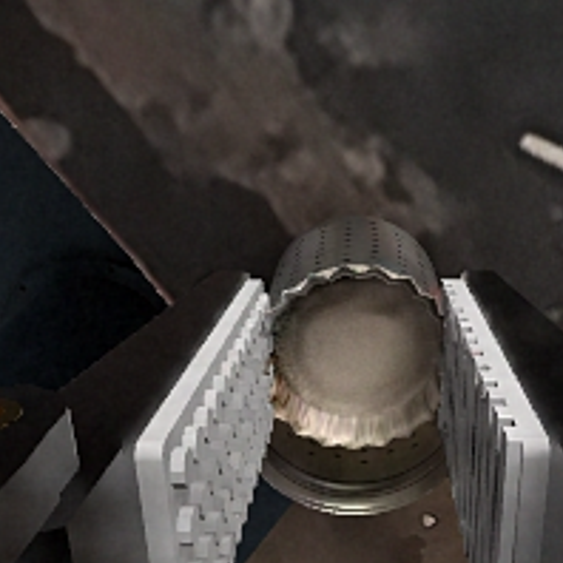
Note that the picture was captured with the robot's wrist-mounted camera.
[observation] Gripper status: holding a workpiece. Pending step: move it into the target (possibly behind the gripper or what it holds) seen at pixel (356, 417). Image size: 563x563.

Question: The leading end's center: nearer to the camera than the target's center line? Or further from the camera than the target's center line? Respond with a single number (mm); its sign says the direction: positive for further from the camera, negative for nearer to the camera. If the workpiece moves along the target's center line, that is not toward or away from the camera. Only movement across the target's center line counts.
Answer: -13.1
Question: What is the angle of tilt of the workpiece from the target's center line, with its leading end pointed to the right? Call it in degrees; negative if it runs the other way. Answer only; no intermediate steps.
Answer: 1
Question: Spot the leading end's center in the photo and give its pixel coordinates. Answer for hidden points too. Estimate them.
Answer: (356, 344)
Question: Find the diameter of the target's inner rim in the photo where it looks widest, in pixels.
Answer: 236 px
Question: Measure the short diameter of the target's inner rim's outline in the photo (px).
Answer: 204 px
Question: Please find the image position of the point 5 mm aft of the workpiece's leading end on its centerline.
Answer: (356, 362)
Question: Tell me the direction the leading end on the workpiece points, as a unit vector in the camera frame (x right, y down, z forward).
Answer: [-0.03, -0.57, 0.82]
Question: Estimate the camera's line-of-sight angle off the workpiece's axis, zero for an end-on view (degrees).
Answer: 30 deg
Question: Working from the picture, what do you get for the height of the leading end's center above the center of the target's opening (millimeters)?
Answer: 1.3 mm
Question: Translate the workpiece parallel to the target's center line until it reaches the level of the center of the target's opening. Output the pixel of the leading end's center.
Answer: (356, 340)
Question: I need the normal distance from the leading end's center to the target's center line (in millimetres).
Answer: 13.1 mm
